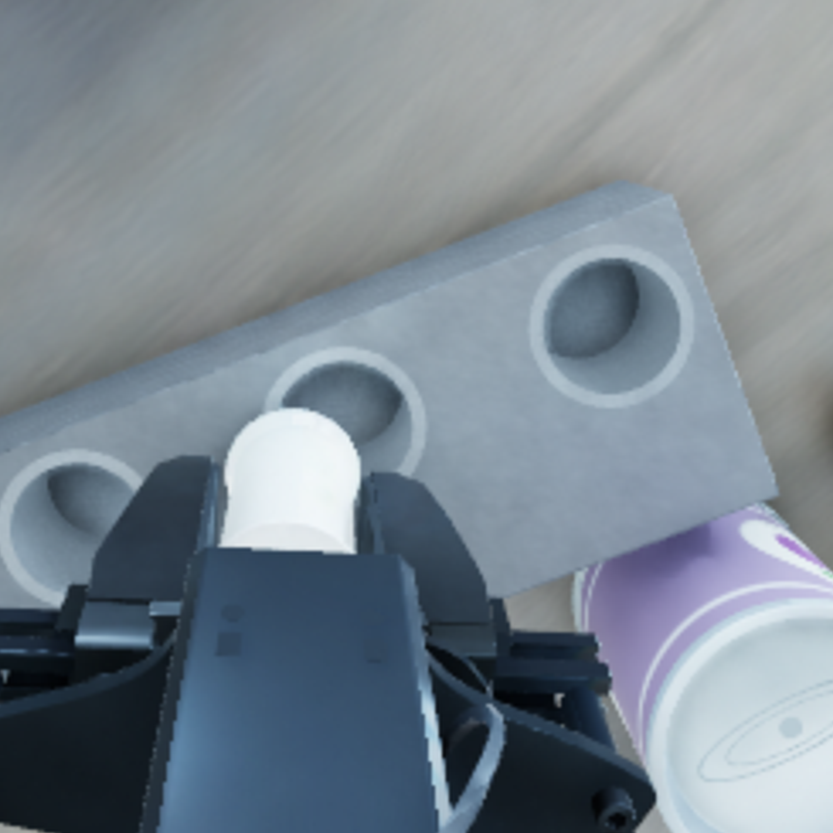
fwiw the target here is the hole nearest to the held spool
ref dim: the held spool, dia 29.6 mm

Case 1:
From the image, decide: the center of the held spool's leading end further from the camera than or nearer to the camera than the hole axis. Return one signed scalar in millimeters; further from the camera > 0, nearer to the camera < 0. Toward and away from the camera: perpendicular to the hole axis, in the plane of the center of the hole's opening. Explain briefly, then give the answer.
Leading end at (292, 471), hole at (343, 428)
Gap along the axis ≈ 1.4 mm
Pushed straight in, it lands at (293, 469)
Its miss has a component of 41.3 px further from the camera
Scale that way ≈ 4.35 px/mm
Offset = 41.3 / 4.35 = 9.5 mm
So: 9.5
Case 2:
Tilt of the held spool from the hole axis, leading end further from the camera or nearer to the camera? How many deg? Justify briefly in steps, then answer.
If it were straight, the held spool would be seen about 22° from end-on
It's seen about 26° from end-on
Its rear end leans 26 - 22 = 4° further from the camera, so its leading end points nearer to the camera
So: 4 degrees nearer
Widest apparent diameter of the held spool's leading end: 133 px
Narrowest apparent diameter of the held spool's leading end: 124 px
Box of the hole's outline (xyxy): [275, 361, 412, 495]
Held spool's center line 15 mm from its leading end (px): (290, 505)
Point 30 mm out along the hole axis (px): (346, 483)
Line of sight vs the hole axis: 20 degrees
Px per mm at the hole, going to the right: 4.5
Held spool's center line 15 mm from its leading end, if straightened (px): (290, 500)
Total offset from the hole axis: 14.7 mm
